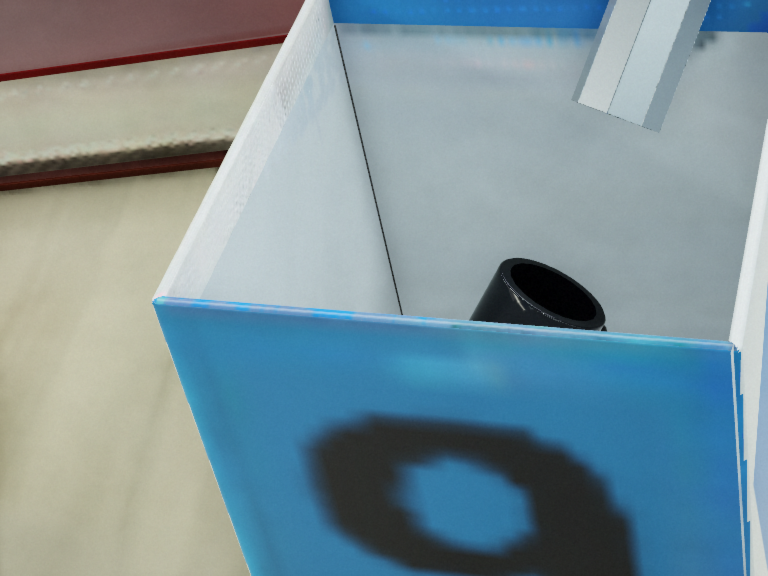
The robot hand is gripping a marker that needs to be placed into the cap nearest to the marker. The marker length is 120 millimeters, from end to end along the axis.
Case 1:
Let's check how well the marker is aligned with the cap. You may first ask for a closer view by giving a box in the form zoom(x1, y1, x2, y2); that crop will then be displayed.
zoom(318, 0, 768, 450)
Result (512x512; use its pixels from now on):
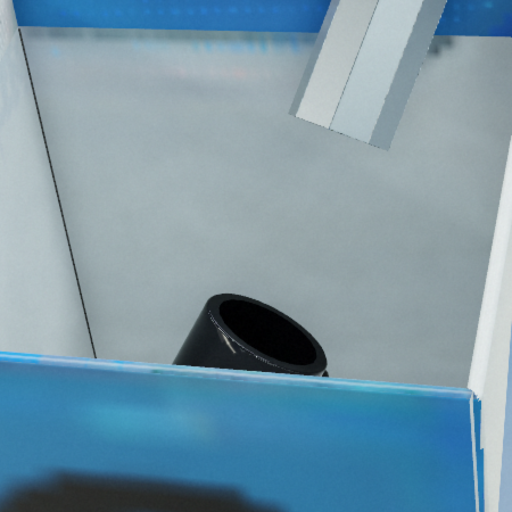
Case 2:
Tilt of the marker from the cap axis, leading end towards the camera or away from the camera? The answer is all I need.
towards
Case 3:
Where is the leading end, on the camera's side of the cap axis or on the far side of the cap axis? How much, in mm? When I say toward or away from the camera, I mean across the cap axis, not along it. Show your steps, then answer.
Leading end at [337, 132], cap at [267, 332]
Gap along the axis ≈ 36.0 mm
Pushed straight in, it lands at [229, 322]
Its miss has a component of 10.6 px towards the camera
Scale that way ≈ 2.38 px/mm
Offset = 10.6 / 2.38 = 4.5 mm
So: camera's side, 4.5 mm
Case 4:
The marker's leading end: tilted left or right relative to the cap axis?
right
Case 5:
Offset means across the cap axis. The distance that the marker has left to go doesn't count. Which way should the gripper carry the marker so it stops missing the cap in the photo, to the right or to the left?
It should carry it to the right.
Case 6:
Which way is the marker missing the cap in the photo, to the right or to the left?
It's missing it to the left.
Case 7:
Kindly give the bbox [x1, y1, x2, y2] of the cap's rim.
[218, 299, 316, 365]
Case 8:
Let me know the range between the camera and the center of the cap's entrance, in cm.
31.5 cm
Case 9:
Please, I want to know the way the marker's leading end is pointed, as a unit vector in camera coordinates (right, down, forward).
[-0.35, 0.93, 0.13]
